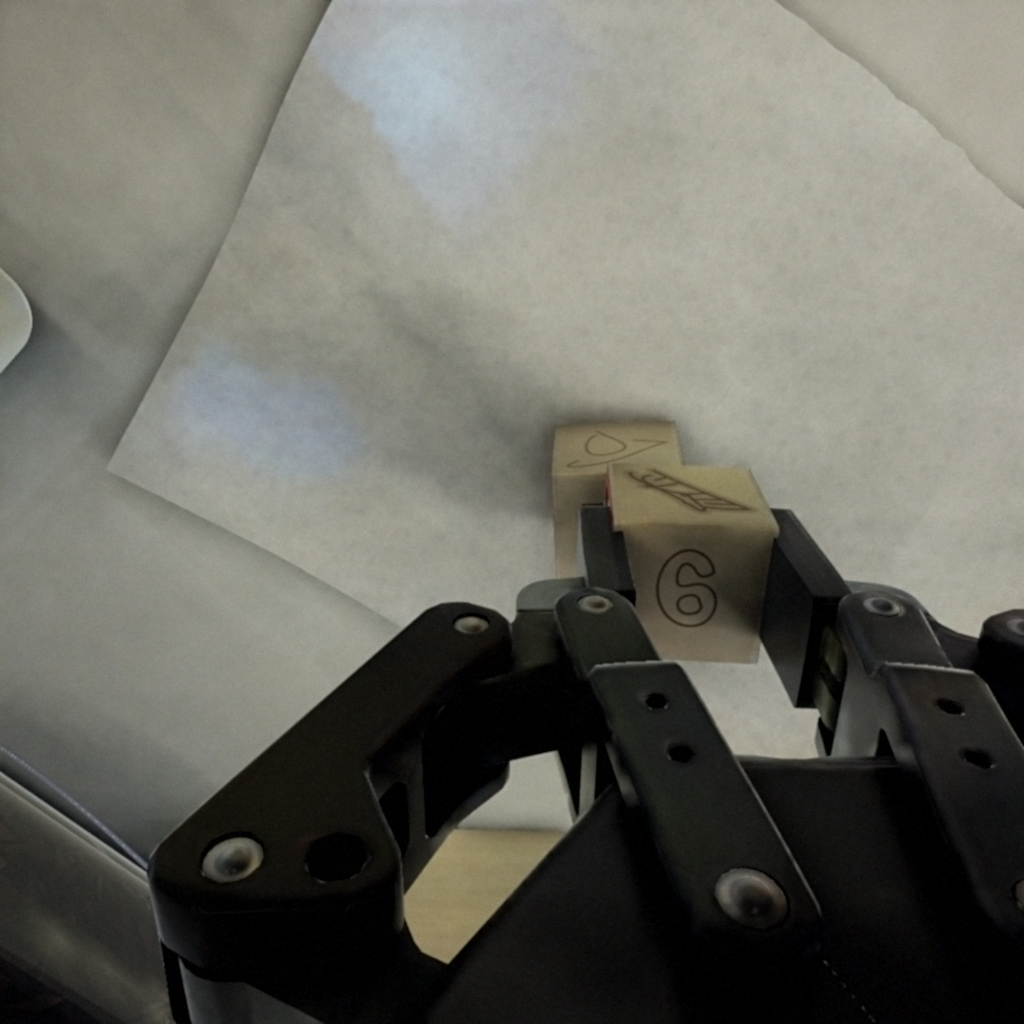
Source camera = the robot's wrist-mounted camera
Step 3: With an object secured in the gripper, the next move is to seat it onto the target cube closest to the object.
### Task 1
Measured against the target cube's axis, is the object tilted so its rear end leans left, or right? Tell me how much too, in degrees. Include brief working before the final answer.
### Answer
Leading end at x=670, y=527
20 mm back along its center line: x=681, y=571
If it were straight, that would be at x=679, y=576
The difference has a component of 2.6 px right
At about 5.15 px/mm, that's 2.6 / 5.15 = 0.5 mm
Its rear end leans asin(0.5 / 20) = 1° that way, so its leading end points left
Final answer: right, 1 degree
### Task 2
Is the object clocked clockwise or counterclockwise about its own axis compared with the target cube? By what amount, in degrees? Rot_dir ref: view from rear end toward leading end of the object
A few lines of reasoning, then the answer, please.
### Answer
Across its leading end, its midline runs from x=602, y=524 to x=739, y=530
Matched to the target cube, that would run from x=602, y=529 to x=739, y=525
So it's rolled about 5° clockwise
Final answer: clockwise, 5 degrees
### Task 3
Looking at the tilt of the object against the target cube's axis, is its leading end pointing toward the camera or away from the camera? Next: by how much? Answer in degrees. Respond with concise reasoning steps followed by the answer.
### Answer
If it were straight, the object would be seen about 30° from end-on
It's seen about 27° from end-on
Its rear end leans 30 - 27 = 3° toward the camera, so its leading end points away from the camera
Final answer: away, 3 degrees
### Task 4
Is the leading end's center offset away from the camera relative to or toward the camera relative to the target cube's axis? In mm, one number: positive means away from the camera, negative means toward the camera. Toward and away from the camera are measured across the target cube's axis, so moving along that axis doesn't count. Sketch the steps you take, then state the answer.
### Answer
Leading end at x=670, y=527, target cube at x=618, y=531
Gap along the axis ≈ 5.6 mm
Pushed straight on, it lands at x=668, y=514
Its miss has a component of 10.5 px toward the camera
Scale that way ≈ 3.86 px/mm
Offset = 10.5 / 3.86 = 2.7 mm
Final answer: -2.7
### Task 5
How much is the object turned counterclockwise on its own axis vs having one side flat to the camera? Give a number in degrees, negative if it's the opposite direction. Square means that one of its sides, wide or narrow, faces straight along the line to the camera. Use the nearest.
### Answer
-18
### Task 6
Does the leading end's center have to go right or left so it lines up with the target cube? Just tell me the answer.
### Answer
left
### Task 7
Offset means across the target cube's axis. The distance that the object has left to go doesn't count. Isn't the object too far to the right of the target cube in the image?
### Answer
Yes
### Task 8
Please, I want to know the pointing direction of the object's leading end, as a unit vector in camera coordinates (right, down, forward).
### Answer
[0.06, -0.42, 0.91]
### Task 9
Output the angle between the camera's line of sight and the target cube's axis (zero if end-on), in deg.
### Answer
30 degrees
